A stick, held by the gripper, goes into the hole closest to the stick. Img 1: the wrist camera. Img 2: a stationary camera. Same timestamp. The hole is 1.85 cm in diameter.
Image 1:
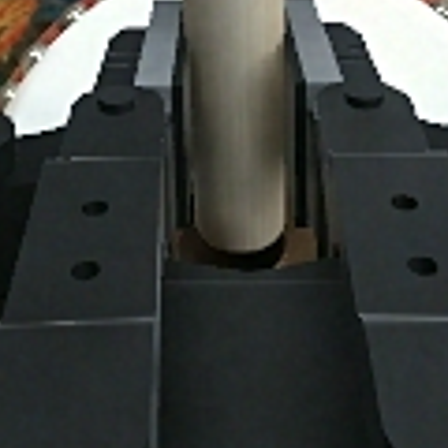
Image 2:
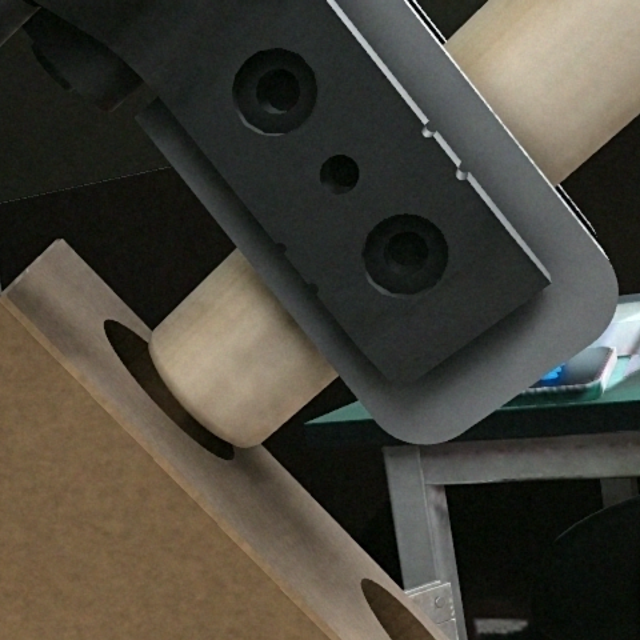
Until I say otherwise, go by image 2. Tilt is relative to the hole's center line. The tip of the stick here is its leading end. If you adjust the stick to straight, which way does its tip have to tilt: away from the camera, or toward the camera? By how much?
Toward the camera, 6 degrees
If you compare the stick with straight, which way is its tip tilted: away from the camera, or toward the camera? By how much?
Away from the camera, 6 degrees
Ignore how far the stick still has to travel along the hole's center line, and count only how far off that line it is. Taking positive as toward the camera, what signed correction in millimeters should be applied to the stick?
-2 mm
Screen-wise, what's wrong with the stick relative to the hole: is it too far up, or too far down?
It's too far down on the screen.
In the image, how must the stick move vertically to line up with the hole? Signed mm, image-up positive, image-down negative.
+2 mm
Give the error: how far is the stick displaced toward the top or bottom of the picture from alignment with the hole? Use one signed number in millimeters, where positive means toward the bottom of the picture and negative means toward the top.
+2 mm
